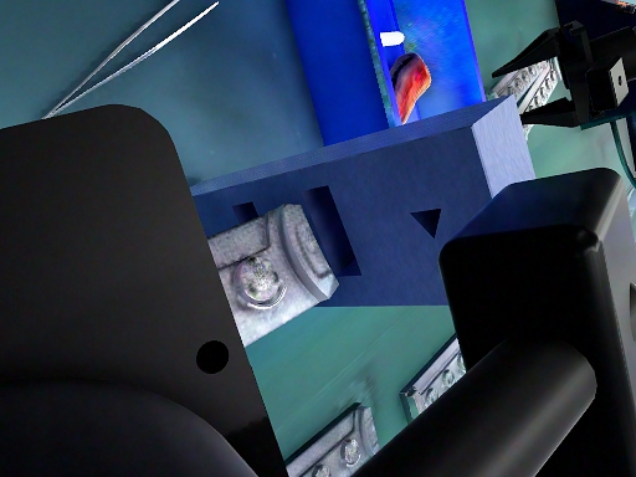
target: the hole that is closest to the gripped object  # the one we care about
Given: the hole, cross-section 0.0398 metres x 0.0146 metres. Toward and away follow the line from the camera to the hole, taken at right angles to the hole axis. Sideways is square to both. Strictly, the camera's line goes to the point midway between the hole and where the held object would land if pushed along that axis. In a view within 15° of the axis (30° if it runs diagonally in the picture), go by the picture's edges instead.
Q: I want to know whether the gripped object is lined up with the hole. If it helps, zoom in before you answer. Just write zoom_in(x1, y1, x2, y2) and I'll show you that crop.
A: zoom_in(220, 140, 400, 320)
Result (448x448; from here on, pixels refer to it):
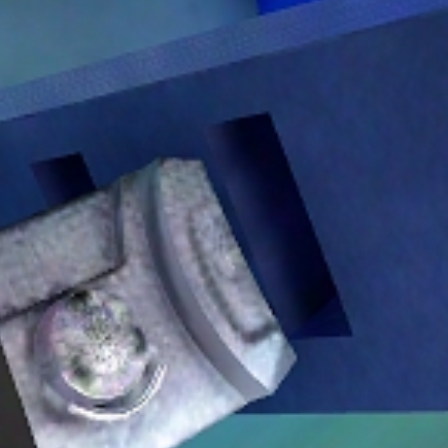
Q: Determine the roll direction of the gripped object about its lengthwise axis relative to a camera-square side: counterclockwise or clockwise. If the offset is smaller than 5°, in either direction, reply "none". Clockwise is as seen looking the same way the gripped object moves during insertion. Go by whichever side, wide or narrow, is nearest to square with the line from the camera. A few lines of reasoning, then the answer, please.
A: Across its leading end, its midline runs from (170, 158) to (278, 382)
Square to the camera, that would run from (168, 159) to (280, 382)
So it's rolled about 1° clockwise
Answer: none
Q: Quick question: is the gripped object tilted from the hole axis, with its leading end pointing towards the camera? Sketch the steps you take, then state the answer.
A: If it were straight, the gripped object would be seen about 47° from end-on
It's seen about 52° from end-on
Its back end leans 52 - 47 = 5° away from the camera, so its leading end points towards the camera
Answer: Yes
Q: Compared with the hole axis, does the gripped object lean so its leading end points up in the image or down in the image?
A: Down
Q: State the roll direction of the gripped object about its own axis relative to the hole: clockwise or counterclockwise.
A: Counterclockwise
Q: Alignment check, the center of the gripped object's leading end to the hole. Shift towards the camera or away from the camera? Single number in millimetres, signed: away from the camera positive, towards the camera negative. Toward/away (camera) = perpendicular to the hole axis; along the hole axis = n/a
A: -0.2
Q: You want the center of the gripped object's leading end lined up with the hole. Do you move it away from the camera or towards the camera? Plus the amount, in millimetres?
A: 0.2 mm towards
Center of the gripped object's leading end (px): (224, 270)
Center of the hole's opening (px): (278, 231)
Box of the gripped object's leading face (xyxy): [147, 157, 293, 387]
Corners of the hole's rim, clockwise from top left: (202, 126), (269, 111), (354, 335), (286, 339)
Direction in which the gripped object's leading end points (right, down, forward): [0.70, -0.34, 0.63]
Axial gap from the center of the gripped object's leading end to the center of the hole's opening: 14.7 mm
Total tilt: 10°
